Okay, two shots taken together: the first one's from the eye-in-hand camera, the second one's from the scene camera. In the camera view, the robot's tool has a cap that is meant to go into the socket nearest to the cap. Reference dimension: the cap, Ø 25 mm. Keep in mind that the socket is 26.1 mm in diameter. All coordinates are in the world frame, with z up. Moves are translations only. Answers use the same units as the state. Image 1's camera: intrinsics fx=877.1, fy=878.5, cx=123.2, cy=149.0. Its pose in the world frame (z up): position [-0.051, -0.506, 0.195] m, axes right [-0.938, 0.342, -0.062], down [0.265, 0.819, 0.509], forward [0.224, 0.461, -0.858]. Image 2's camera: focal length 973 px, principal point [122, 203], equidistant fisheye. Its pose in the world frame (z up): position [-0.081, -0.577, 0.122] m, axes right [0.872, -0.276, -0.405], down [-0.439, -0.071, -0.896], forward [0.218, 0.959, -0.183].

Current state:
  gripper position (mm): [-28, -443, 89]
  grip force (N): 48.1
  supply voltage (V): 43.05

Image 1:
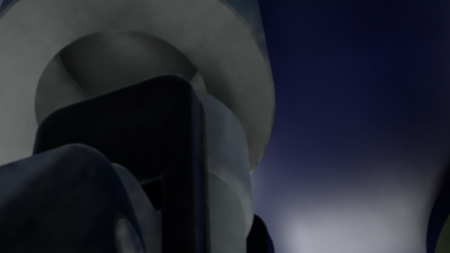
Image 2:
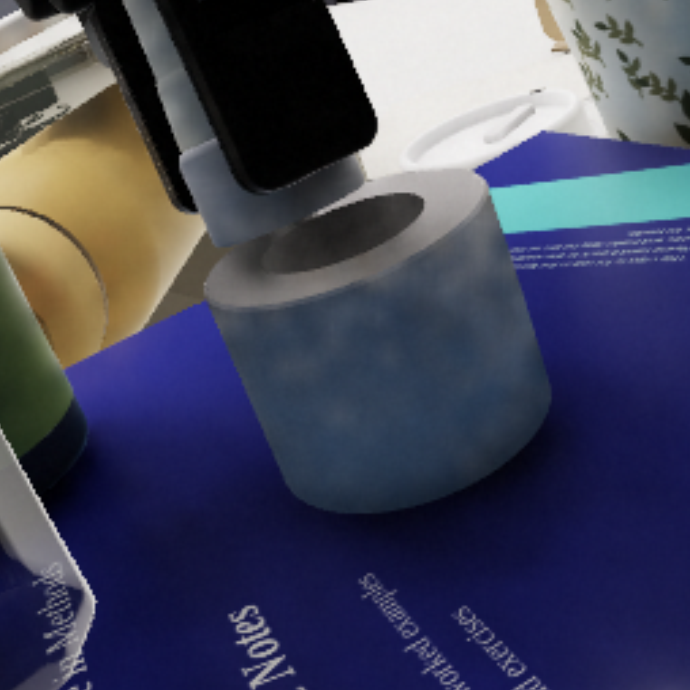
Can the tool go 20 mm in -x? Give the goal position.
[-48, -443, 89]
